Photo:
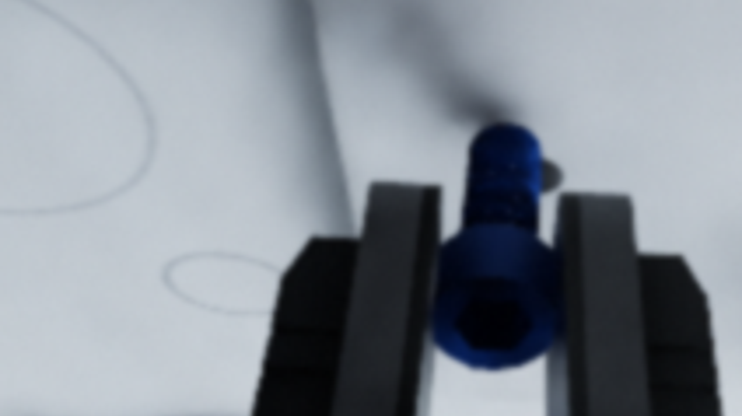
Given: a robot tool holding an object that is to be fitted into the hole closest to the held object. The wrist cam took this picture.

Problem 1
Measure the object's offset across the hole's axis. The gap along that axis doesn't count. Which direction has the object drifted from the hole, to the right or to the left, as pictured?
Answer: It has drifted to the left.
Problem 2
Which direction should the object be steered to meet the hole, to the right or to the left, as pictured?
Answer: It should be steered to the right.
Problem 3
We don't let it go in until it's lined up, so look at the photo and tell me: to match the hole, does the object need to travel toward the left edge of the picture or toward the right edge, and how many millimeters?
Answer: Toward the right edge, 2.6 mm
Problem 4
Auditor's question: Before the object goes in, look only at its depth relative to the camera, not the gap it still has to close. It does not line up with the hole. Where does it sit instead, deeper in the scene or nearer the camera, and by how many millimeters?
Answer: Nearer the camera, 9.6 mm
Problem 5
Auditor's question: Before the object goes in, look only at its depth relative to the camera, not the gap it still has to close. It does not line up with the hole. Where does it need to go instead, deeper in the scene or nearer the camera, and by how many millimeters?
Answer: Deeper in the scene, 9.6 mm
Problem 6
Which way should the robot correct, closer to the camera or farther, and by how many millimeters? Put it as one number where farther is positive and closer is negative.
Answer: +9.6 mm
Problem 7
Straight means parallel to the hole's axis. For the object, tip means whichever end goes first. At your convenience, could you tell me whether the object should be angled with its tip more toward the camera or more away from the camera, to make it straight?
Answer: Toward
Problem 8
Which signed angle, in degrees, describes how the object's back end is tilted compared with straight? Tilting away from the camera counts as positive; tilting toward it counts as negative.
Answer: -19.7°
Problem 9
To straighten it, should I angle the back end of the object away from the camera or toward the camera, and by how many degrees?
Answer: Away from the camera, 19.7 degrees
